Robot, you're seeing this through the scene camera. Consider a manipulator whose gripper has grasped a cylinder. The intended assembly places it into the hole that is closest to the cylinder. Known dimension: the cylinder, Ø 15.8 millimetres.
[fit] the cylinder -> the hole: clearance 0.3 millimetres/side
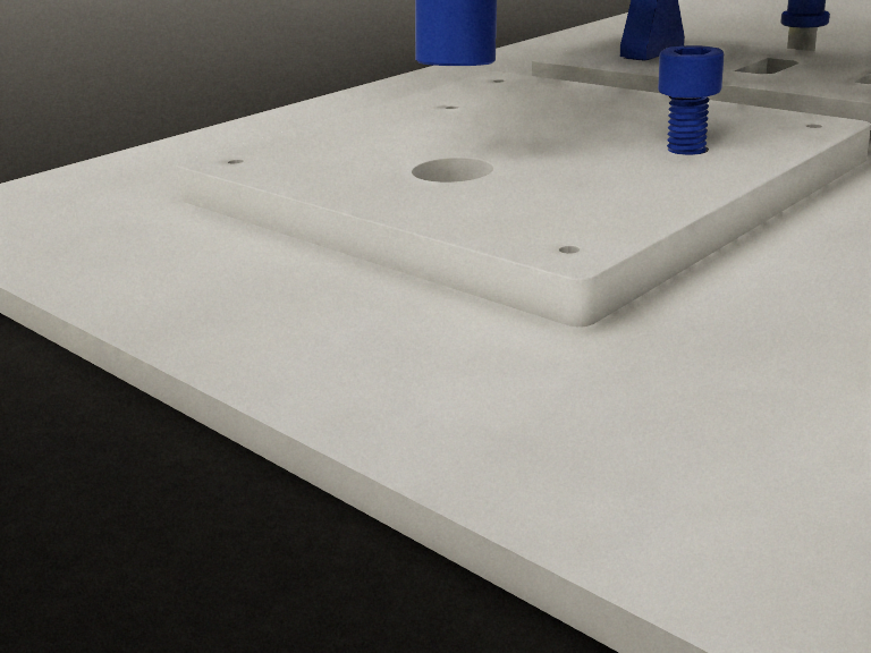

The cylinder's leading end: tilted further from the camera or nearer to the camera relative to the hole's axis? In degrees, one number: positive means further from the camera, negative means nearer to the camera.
-6
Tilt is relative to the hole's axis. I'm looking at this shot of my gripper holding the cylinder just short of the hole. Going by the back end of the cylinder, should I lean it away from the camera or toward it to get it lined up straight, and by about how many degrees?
Toward the camera, 6°
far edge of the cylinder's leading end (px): (454, 58)
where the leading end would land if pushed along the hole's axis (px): (460, 166)
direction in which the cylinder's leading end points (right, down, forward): [-0.01, 0.94, 0.34]
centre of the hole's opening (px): (452, 169)
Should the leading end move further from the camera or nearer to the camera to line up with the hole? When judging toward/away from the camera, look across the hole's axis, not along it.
nearer
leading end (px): (455, 62)
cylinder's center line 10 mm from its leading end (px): (456, 9)
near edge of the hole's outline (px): (453, 181)
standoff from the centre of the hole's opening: 21 mm
